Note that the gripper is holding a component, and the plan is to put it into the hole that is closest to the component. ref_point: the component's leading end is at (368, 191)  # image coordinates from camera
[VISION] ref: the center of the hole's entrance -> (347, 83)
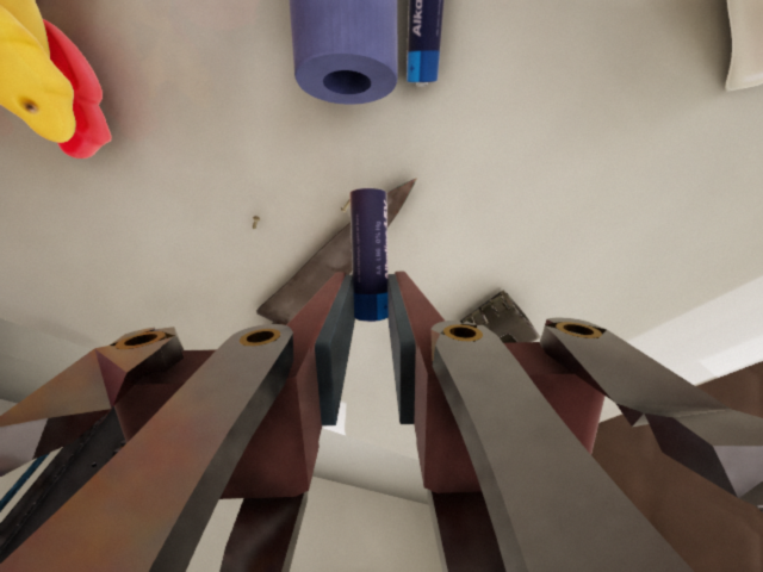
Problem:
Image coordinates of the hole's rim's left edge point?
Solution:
(322, 82)
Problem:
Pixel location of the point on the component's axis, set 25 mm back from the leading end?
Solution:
(369, 258)
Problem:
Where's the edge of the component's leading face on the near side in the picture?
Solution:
(368, 187)
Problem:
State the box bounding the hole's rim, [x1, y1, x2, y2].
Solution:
[322, 70, 371, 94]
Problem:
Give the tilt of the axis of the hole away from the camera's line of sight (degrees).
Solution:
66°
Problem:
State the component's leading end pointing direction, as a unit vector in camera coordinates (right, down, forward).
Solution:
[-0.02, -0.99, -0.13]
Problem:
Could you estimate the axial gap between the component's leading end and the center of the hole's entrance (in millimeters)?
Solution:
35.5 mm
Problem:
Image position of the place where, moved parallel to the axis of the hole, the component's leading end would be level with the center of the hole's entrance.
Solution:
(365, 85)
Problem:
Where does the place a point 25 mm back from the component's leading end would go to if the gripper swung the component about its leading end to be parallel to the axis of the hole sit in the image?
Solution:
(369, 257)
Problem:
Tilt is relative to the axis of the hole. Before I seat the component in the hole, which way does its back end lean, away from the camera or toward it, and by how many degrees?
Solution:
Toward the camera, by 5 degrees.
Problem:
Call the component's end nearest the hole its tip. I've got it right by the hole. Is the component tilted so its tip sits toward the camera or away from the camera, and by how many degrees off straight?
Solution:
Tip away from the camera, 5°
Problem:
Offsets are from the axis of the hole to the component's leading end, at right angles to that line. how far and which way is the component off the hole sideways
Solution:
6.3 mm right
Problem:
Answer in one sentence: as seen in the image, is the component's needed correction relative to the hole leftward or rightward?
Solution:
Its needed correction is leftward.
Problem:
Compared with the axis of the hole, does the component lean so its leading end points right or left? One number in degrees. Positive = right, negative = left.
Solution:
0
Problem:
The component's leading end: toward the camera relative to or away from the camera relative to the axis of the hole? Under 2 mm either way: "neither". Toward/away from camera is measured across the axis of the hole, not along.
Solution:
neither
